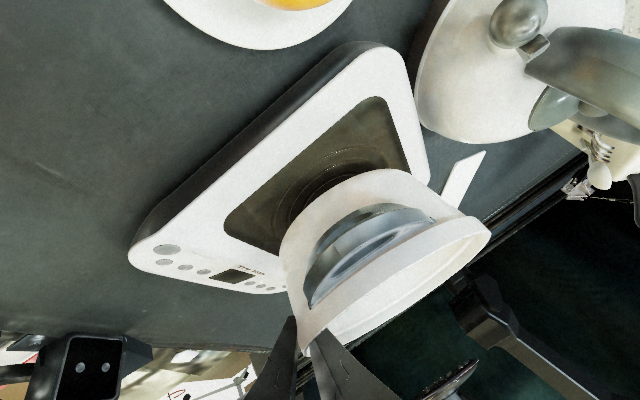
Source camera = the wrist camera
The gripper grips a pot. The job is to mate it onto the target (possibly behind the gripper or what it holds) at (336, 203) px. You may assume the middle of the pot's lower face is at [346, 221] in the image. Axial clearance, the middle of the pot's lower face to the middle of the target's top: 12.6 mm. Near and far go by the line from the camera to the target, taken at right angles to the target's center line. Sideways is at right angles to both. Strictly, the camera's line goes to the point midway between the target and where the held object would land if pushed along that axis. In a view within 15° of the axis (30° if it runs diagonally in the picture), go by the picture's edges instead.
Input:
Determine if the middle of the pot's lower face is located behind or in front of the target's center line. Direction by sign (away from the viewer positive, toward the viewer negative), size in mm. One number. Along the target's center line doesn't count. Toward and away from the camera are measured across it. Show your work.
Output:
Leading end at [346, 221], target at [336, 203]
Gap along the axis ≈ 12.6 mm
Pushed straight on, it lands at [336, 208]
Its miss has a component of 4.7 px away from the viewer
Scale that way ≈ 0.78 px/mm
Offset = 4.7 / 0.78 = 6.0 mm
Final answer: 6.0

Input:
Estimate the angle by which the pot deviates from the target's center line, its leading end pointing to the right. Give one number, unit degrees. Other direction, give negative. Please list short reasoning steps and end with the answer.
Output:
Leading end at [346, 221]
50 mm back along its center line: [390, 287]
If it were straight, that would be at [393, 284]
The difference has a component of 3.6 px to the left
At about 1.75 px/mm, that's 3.6 / 1.75 = 2.1 mm
Its tail end leans asin(2.1 / 50) = 2° that way, so its leading end points to the right
Final answer: 2

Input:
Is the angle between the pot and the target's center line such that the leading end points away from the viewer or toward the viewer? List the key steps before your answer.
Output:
If it were straight, the pot would be seen about 62° from end-on
It's seen about 65° from end-on
Its tail end leans 65 - 62 = 3° away from the viewer, so its leading end points toward the viewer
Final answer: Toward

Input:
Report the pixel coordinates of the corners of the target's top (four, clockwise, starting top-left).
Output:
[156, 237], [399, 25], [434, 184], [307, 285]

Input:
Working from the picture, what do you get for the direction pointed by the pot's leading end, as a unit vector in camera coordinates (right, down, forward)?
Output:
[-0.46, -0.71, 0.53]
